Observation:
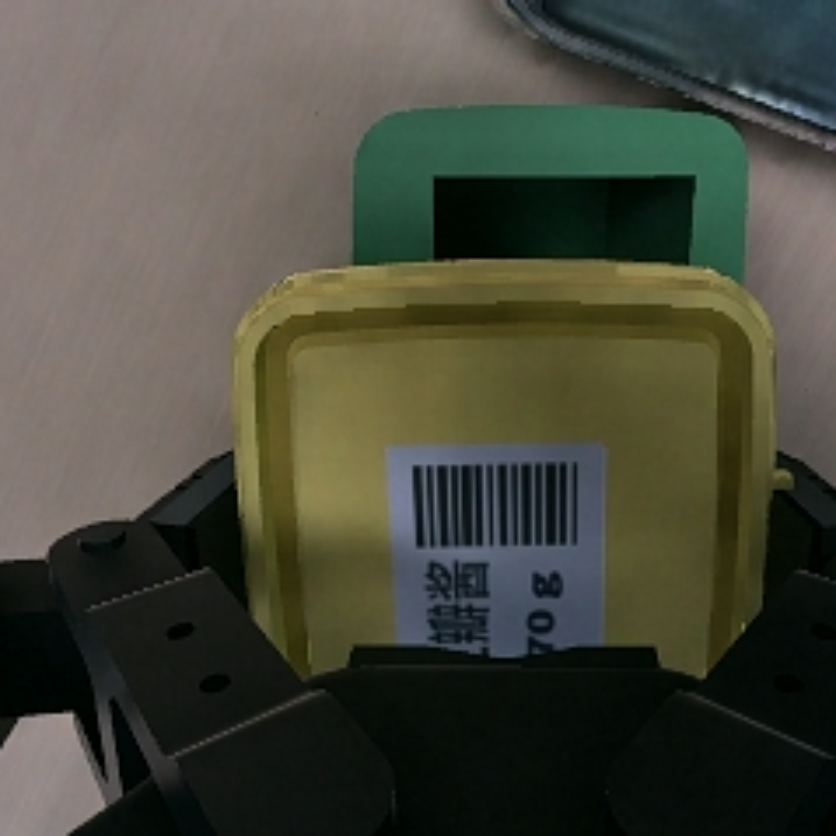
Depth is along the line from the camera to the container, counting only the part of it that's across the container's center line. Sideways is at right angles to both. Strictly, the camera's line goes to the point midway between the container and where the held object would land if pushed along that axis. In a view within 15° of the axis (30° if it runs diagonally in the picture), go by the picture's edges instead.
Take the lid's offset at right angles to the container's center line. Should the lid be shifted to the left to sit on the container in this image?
No
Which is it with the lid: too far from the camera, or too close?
Too far from the camera, 12.7 mm.
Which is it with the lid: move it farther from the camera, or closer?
Move it closer to the camera, 12.7 mm.
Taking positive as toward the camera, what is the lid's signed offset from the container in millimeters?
-12.7 mm
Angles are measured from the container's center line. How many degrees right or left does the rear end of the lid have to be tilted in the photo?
9° right.
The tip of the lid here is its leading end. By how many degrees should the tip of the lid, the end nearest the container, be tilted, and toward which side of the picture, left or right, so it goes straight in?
9° to the left
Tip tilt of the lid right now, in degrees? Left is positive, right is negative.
-9°
